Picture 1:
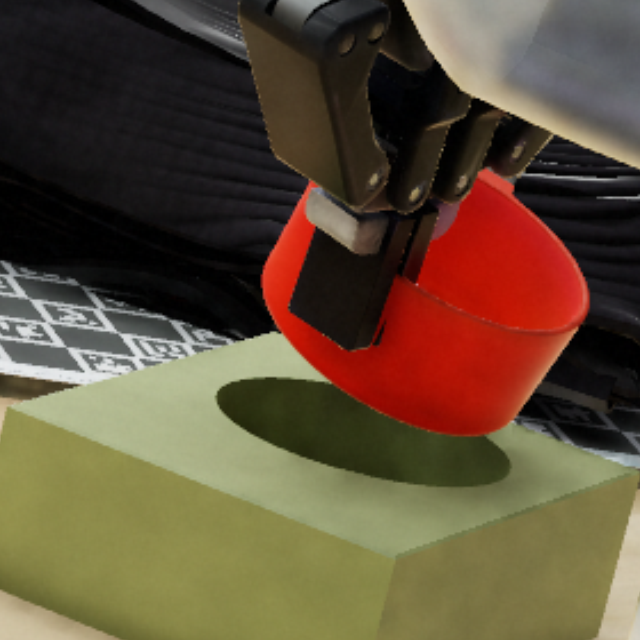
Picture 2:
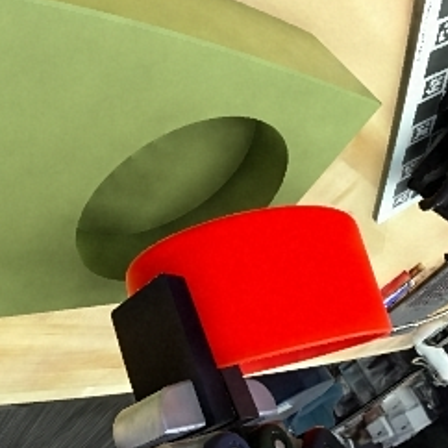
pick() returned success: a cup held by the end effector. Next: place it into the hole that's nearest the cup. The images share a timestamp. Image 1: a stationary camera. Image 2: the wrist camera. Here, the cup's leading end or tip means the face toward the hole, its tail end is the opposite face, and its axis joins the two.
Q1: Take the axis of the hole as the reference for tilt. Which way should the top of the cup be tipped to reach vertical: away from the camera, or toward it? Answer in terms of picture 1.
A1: away
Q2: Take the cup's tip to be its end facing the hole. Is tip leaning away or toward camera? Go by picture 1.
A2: away
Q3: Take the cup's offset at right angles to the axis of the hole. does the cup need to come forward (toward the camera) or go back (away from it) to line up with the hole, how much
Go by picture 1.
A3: forward, 8.3 mm
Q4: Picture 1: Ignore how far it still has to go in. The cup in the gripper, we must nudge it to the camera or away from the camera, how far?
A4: To the camera, 8.3 mm.
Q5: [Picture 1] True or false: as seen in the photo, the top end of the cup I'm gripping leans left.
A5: False
